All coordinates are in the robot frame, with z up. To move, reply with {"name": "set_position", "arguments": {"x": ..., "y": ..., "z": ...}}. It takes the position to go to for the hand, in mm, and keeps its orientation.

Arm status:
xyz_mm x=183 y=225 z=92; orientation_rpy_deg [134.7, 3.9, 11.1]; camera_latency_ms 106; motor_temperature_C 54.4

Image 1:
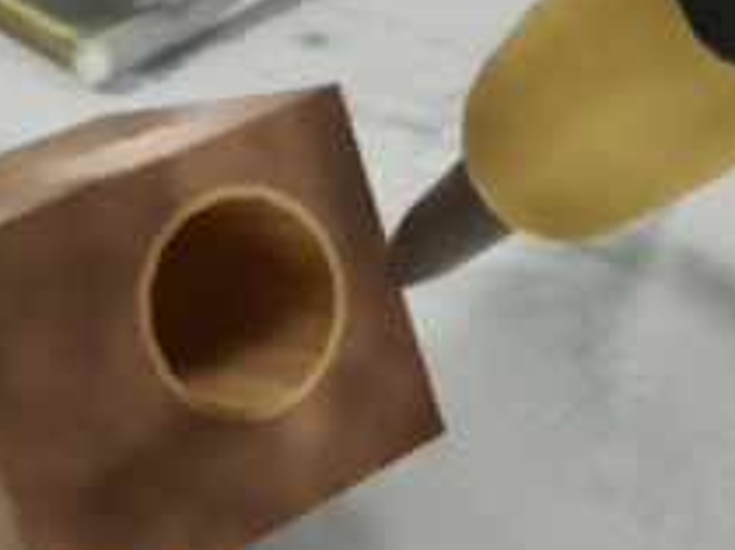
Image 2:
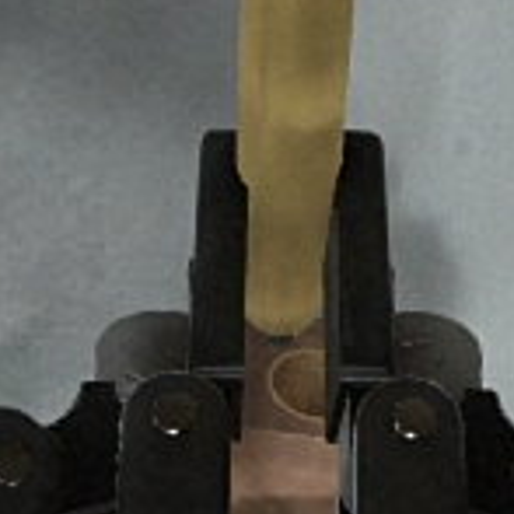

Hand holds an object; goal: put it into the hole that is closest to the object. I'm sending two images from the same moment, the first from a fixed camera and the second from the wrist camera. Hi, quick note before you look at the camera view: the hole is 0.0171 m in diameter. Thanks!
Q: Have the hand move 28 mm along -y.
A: {"name": "set_position", "arguments": {"x": 183, "y": 197, "z": 92}}
